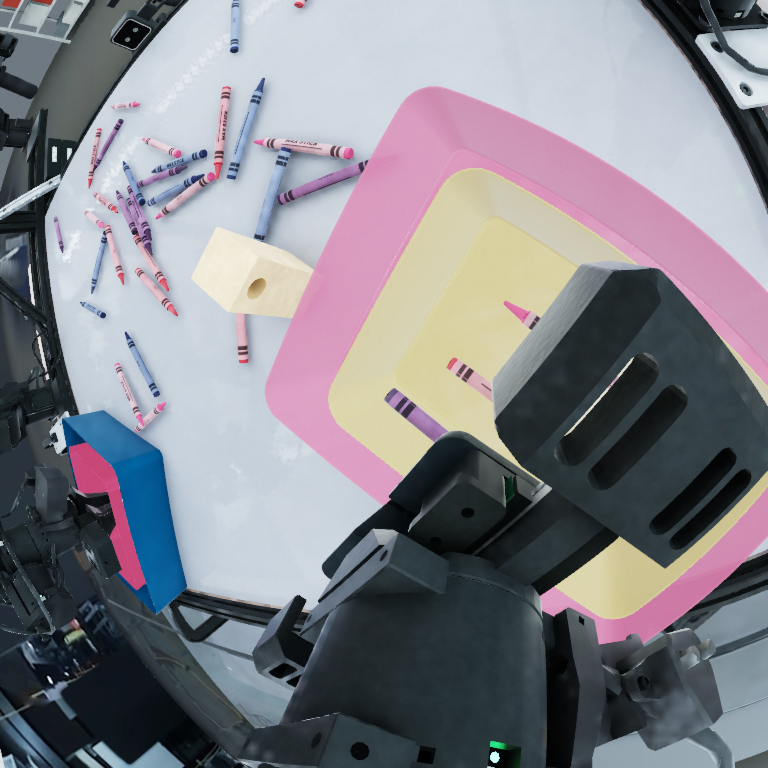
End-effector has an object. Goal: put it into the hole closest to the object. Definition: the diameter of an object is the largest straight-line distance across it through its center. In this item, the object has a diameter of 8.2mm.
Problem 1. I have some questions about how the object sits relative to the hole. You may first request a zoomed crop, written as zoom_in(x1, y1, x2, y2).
zoom_in(210, 190, 500, 480)
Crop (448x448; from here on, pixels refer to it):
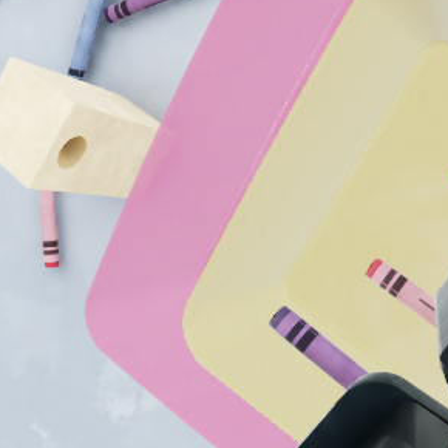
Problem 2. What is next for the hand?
Swing the object's tail end 3° to the near side, pivoting on its leading end. Shift the object 3.5 mm to the near side. Then slide it straight in.
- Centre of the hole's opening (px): (72, 152)
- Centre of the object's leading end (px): (276, 314)
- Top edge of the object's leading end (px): (284, 304)
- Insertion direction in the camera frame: [-0.77, -0.61, 0.21]
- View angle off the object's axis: 82°
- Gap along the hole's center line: 92.6 mm
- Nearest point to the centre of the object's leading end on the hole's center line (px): (274, 313)
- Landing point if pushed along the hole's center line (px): (76, 156)
